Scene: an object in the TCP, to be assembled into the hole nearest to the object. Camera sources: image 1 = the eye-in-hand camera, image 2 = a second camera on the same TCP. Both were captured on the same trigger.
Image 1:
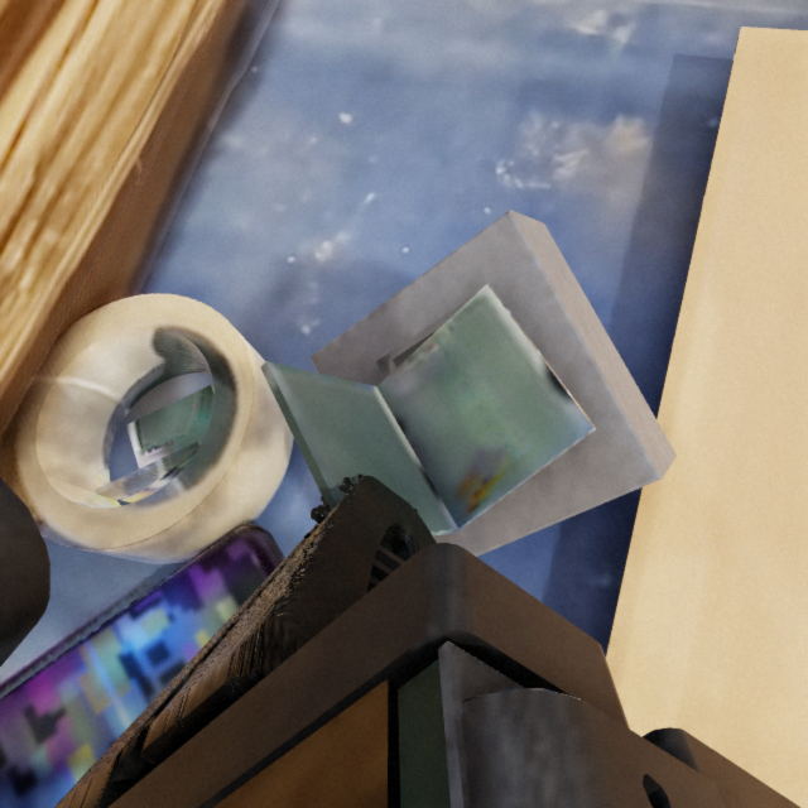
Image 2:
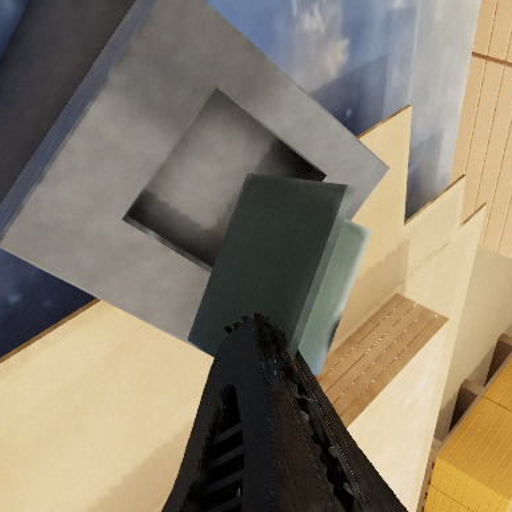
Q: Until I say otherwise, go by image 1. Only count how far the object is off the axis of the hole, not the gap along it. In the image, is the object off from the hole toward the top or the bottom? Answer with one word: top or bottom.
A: bottom

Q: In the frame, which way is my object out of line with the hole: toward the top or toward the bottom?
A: bottom

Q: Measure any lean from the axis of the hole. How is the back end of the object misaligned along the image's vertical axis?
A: Tilted up

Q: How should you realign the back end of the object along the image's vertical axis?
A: Tilt it down

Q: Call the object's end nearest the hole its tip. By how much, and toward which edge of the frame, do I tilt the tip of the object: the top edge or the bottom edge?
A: 14° toward the top edge

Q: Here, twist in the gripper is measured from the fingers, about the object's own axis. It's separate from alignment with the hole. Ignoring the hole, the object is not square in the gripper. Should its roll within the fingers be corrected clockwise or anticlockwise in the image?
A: Anticlockwise

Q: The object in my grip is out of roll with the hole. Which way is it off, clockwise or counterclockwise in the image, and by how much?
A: Counterclockwise, by 11°.

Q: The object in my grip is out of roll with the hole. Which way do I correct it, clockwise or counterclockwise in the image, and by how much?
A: Clockwise, by 11°.

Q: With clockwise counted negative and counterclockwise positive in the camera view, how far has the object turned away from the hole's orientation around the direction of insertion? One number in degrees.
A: +11°

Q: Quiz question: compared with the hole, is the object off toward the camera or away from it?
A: Toward it

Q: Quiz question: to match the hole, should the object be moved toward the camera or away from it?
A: Away from it

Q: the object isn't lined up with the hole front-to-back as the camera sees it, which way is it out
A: forward, toward the camera
